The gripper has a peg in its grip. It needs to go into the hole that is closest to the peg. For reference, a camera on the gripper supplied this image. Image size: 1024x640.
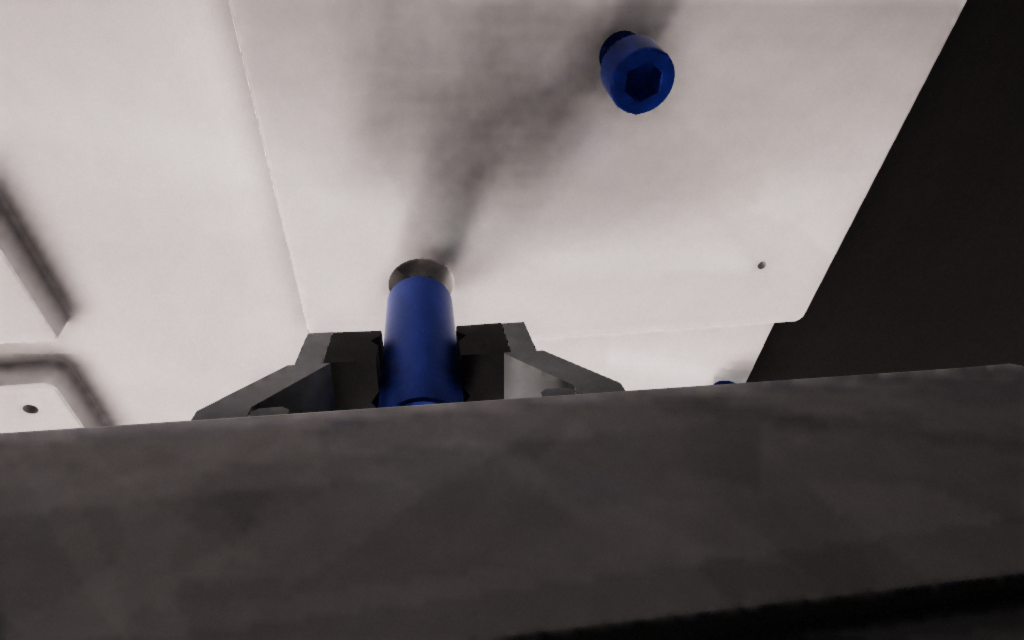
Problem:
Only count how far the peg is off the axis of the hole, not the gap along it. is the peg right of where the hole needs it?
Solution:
no
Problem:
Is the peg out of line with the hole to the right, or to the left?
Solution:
left
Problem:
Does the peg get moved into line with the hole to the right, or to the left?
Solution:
right
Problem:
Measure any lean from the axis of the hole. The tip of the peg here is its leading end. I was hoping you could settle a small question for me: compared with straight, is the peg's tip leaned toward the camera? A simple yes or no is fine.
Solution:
No
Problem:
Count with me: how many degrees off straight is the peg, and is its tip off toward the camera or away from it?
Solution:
13 degrees, away from the camera.
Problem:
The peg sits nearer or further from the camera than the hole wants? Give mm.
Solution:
Nearer, 1.6 mm.
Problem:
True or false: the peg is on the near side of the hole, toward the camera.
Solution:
True
